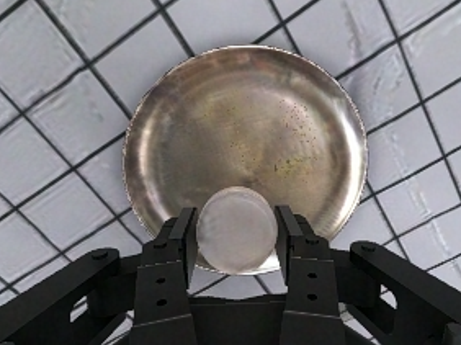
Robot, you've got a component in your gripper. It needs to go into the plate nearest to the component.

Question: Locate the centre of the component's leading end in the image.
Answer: (236, 224)

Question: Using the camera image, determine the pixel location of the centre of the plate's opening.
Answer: (249, 176)

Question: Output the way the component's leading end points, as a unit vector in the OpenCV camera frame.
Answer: [-0.05, -0.10, 0.99]

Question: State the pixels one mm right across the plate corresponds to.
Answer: 1.8

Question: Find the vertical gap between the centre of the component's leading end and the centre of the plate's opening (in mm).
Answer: 24.1 mm

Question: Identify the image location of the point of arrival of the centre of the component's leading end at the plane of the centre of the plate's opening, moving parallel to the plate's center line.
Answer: (237, 202)

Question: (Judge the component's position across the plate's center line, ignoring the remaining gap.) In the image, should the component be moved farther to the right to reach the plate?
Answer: Yes

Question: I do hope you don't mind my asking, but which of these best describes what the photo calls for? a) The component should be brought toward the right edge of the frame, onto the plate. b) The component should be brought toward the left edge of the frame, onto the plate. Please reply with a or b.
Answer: a

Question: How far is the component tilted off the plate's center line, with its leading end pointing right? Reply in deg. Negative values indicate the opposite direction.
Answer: -1

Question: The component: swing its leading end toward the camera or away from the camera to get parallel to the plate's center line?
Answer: toward

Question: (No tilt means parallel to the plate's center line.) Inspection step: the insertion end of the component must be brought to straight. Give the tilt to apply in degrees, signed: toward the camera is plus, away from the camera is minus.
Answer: 16°

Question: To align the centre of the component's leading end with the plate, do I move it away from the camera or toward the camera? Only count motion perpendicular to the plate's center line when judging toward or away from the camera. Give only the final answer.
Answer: toward

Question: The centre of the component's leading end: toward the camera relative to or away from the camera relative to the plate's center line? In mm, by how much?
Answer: away, 16.4 mm

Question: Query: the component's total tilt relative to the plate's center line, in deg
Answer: 16°
